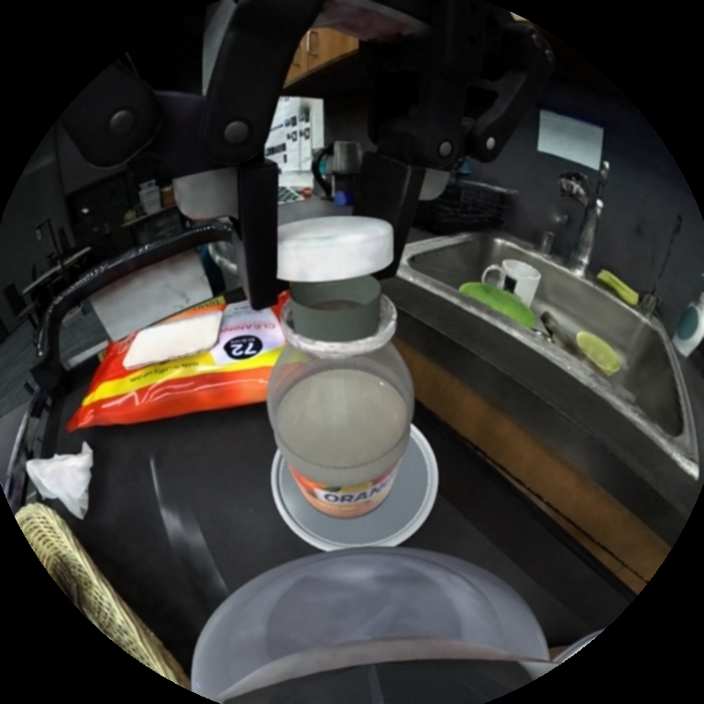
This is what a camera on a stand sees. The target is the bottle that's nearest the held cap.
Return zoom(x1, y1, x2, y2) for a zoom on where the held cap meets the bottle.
zoom(210, 200, 430, 420)
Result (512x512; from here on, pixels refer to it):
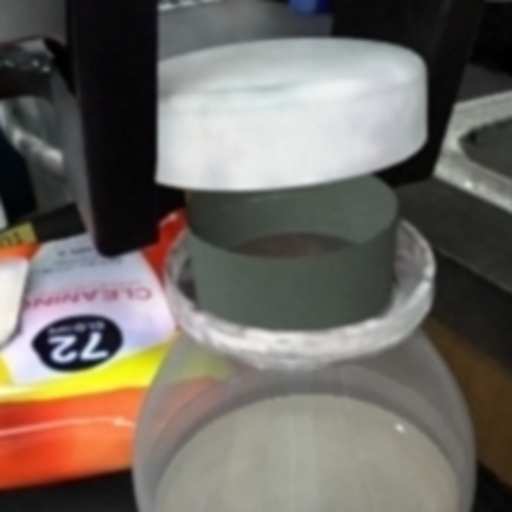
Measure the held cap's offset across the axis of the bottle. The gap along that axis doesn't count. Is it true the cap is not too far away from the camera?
No
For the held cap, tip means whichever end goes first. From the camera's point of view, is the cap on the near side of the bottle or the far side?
The far side.
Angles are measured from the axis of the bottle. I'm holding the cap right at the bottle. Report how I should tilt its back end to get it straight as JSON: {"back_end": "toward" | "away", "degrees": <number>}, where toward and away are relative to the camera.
{"back_end": "toward", "degrees": 3}
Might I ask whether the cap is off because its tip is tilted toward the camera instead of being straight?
Yes
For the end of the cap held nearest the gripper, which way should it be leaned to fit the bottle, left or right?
right
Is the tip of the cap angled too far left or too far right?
Too far right
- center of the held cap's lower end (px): (275, 136)
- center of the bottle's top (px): (298, 249)
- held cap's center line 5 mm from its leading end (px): (271, 95)
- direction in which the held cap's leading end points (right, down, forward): [0.05, 0.79, 0.61]
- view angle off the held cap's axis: 73°
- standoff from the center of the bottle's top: 15.1 mm
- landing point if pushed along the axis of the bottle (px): (281, 245)
